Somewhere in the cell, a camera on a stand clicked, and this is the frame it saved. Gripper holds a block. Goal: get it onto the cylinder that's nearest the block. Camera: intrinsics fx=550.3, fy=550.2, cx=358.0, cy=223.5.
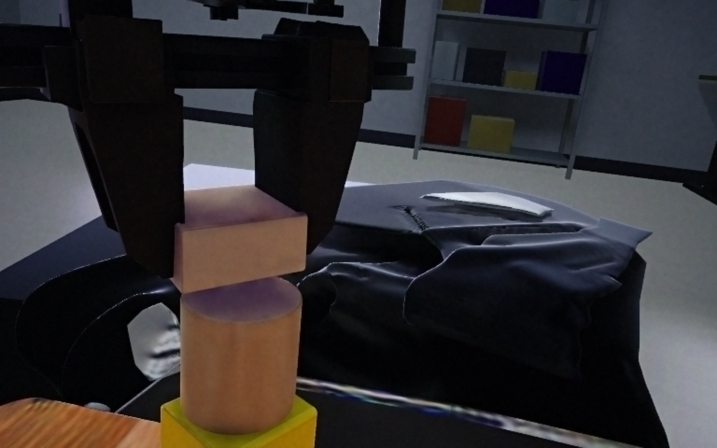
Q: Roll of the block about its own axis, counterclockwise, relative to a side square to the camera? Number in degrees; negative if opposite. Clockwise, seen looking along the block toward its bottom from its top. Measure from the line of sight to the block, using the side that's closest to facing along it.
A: 22
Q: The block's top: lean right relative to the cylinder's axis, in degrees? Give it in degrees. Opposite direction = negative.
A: -1
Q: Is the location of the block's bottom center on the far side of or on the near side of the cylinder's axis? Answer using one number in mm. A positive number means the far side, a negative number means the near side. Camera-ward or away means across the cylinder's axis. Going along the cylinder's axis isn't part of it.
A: 3.9
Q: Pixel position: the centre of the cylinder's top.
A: x=242, y=294
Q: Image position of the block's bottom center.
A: x=223, y=259
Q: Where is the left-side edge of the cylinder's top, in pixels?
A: x=180, y=293
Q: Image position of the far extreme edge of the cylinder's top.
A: x=242, y=270
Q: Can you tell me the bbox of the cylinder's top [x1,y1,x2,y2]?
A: [181, 270, 302, 322]
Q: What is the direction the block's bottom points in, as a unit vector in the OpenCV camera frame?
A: [-0.08, 0.94, 0.32]
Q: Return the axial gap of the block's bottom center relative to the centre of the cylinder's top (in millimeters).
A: 7.3
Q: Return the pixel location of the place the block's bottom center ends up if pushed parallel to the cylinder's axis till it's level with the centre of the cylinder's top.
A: x=222, y=287
